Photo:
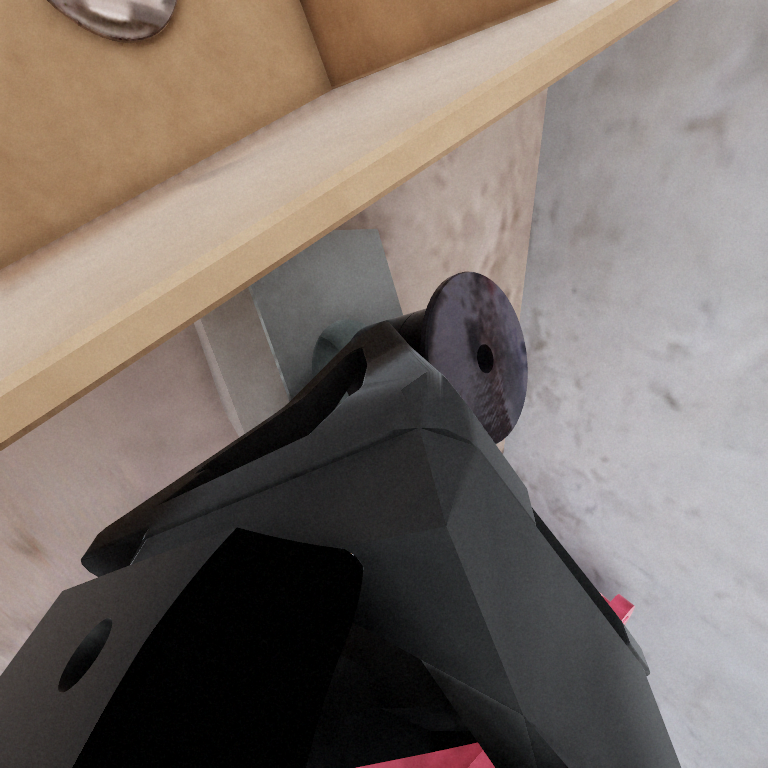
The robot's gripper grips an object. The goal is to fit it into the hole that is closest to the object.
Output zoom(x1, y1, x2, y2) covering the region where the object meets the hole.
zoom(200, 230, 510, 540)
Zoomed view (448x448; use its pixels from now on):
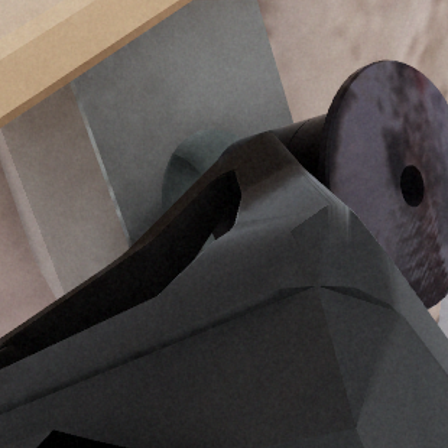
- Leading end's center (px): [261, 207]
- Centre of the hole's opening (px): [225, 203]
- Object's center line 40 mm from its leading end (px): [396, 188]
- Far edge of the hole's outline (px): [275, 194]
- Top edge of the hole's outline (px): [210, 129]
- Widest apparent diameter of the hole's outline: 151 px
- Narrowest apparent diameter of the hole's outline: 113 px
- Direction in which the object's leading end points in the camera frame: [-0.66, 0.07, 0.74]
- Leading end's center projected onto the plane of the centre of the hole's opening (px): [243, 210]
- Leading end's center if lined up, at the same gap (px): [243, 199]
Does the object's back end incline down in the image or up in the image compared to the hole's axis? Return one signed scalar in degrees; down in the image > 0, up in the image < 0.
2
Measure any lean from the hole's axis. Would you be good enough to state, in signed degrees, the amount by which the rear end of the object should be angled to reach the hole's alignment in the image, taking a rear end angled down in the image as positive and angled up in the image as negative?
-2°
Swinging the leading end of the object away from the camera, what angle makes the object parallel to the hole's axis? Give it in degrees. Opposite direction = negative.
-4
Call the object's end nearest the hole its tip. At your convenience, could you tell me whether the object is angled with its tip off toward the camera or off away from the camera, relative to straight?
Away
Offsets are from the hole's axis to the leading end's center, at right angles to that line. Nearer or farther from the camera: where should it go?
nearer
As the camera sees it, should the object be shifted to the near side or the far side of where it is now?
the near side
